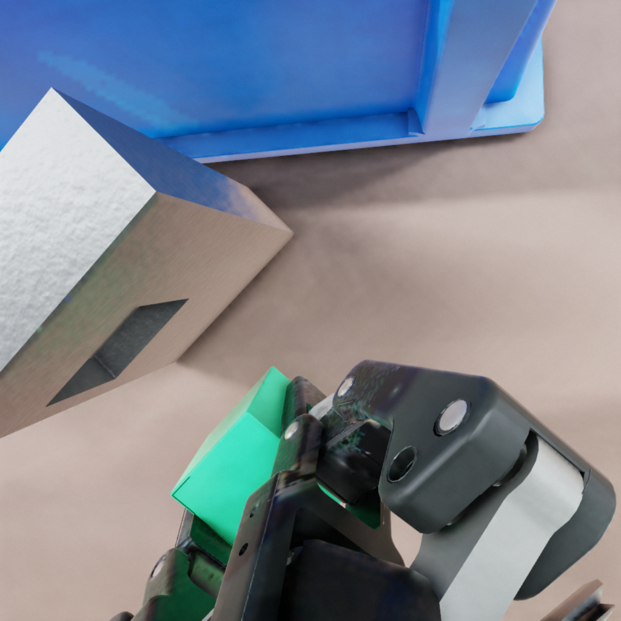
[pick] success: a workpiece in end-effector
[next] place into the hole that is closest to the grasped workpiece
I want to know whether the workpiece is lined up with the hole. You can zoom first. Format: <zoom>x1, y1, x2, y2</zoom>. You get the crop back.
<zoom>0, 230, 360, 590</zoom>
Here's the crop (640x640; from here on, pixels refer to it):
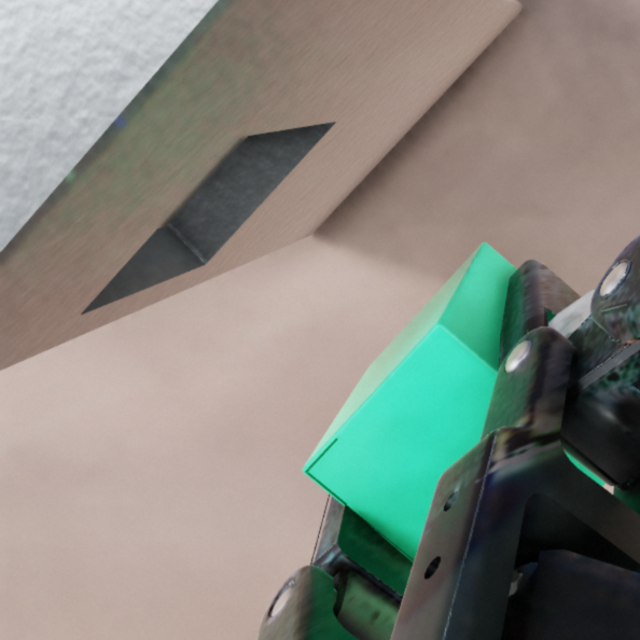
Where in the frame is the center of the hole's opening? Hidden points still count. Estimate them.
(220, 209)
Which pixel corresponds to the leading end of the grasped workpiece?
(398, 347)
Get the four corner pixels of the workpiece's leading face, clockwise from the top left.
(484, 239), (438, 322), (299, 471), (368, 366)
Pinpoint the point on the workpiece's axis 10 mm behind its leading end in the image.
(443, 385)
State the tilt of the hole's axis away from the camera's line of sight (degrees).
77
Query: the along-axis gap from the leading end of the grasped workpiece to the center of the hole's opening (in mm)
37.1
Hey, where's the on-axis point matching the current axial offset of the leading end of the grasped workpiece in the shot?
(376, 369)
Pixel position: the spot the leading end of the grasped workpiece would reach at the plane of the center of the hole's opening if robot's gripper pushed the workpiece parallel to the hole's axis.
(246, 191)
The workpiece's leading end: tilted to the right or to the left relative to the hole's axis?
left
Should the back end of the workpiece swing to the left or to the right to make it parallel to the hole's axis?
left
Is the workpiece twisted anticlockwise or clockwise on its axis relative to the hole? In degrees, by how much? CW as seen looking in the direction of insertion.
6° anticlockwise
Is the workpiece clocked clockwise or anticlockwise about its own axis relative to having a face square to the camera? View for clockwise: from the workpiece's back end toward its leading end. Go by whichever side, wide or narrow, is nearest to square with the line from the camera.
anticlockwise
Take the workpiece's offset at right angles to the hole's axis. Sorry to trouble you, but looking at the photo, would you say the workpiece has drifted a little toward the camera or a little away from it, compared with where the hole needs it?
away
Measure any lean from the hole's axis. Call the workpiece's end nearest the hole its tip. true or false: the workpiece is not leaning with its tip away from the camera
true
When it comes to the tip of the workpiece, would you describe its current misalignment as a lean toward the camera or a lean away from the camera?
Toward
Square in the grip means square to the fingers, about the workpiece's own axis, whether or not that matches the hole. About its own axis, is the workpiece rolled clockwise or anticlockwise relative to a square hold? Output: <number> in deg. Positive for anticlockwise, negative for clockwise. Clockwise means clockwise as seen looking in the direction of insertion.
6
